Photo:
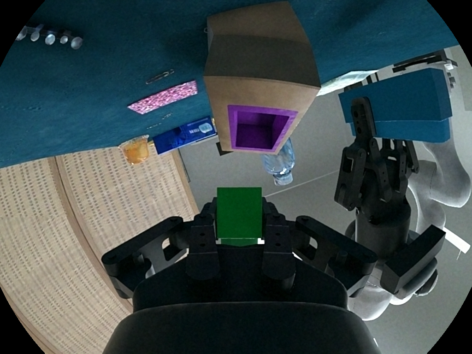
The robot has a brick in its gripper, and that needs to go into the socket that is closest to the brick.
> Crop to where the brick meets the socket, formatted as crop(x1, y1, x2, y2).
crop(130, 50, 360, 280)
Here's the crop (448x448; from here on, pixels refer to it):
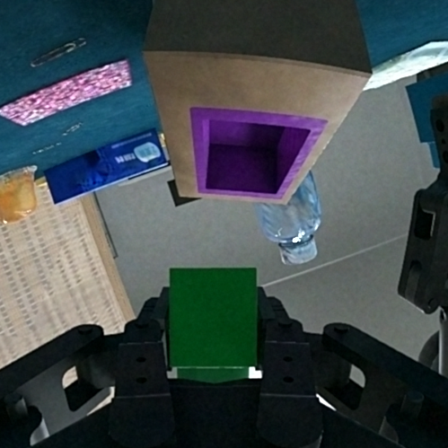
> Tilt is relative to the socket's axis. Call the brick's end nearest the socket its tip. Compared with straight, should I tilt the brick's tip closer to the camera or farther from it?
Farther from the camera.
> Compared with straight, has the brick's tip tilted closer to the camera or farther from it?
Closer to the camera.
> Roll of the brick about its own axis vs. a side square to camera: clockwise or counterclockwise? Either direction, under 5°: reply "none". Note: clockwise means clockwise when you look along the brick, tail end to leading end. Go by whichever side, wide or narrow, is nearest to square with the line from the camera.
none
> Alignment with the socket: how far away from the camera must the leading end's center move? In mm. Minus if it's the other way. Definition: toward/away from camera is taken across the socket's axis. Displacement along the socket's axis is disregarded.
-19.1
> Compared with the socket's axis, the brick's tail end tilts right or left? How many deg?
Right, 4.2°
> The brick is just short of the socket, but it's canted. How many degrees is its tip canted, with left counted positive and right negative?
+4.2°
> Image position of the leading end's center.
[212, 269]
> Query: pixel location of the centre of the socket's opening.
[247, 164]
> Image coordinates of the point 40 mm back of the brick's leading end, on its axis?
[212, 359]
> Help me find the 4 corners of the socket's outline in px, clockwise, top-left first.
[202, 119], [311, 129], [276, 194], [205, 188]
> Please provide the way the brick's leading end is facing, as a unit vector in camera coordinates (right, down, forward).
[0.00, -1.00, 0.08]
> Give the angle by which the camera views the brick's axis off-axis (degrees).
89.1°
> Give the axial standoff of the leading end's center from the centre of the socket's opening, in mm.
41.5 mm
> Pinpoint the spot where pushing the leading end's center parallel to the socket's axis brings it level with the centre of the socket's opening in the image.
[219, 179]
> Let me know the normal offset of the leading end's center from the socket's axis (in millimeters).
22.6 mm
